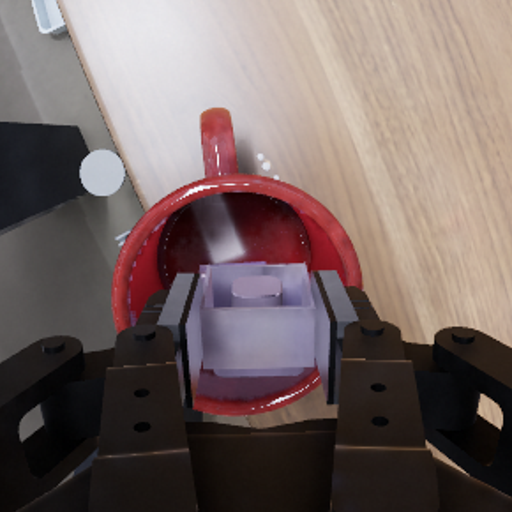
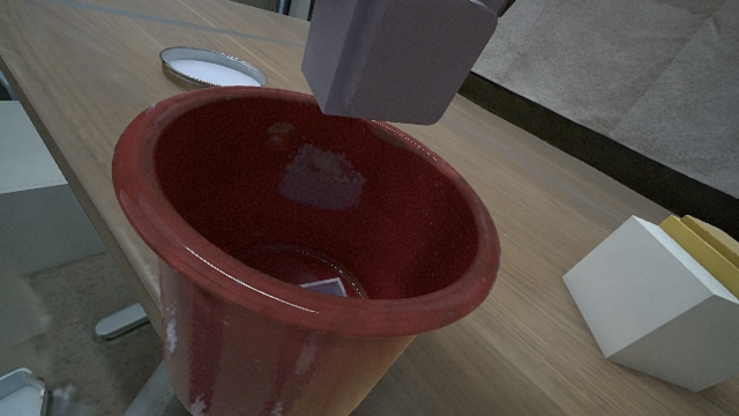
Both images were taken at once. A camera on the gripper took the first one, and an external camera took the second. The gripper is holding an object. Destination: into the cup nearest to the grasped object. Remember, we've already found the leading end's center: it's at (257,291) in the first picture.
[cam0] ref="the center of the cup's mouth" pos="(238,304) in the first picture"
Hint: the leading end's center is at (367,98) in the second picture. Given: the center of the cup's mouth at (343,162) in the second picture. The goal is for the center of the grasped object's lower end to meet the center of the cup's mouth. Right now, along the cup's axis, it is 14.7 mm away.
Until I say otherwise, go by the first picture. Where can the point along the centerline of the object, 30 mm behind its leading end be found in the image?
(258,336)
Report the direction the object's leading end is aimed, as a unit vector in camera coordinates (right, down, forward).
[-0.05, -0.31, 0.95]
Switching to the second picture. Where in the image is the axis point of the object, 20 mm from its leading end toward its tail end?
(400,17)
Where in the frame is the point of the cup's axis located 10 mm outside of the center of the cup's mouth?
(356,128)
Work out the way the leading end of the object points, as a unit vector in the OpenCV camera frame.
[-0.36, 0.64, 0.67]
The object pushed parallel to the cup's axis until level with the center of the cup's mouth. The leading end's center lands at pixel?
(350,146)
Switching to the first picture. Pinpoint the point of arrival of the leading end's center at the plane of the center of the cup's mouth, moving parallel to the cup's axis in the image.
(254,279)
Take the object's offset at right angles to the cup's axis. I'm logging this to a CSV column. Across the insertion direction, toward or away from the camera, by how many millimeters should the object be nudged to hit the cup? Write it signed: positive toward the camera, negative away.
-8.3
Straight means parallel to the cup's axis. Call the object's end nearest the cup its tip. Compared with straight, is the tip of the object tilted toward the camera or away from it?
The tip is tilted 8° toward the camera.
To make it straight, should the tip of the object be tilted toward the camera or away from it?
The tip should be tilted 8° away from the camera.
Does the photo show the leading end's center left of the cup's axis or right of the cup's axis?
right
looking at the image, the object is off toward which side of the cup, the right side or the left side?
the right side
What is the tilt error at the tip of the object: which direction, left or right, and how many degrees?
Right, 4°
